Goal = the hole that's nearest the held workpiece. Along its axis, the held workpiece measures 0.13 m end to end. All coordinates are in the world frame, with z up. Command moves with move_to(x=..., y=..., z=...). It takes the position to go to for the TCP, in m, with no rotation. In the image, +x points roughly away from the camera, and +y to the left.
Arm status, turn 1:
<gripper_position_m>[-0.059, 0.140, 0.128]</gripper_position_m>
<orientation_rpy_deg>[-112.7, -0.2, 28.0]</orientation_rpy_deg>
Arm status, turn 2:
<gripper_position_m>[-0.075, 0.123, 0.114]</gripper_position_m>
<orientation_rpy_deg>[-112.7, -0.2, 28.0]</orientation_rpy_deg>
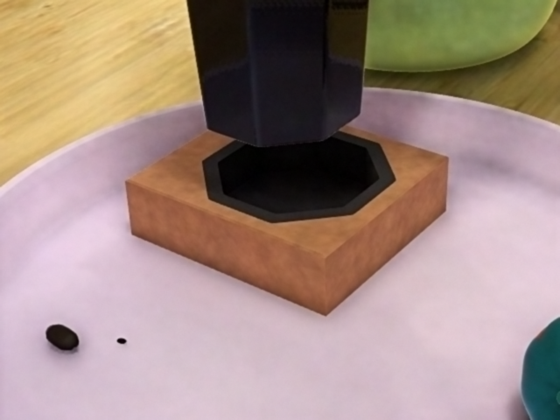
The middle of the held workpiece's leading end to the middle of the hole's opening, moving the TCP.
move_to(x=-0.071, y=0.117, z=0.088)
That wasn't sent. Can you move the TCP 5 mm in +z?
move_to(x=-0.075, y=0.123, z=0.119)
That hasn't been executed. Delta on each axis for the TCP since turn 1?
[-0.016, -0.017, -0.014]
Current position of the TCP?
[-0.075, 0.123, 0.114]
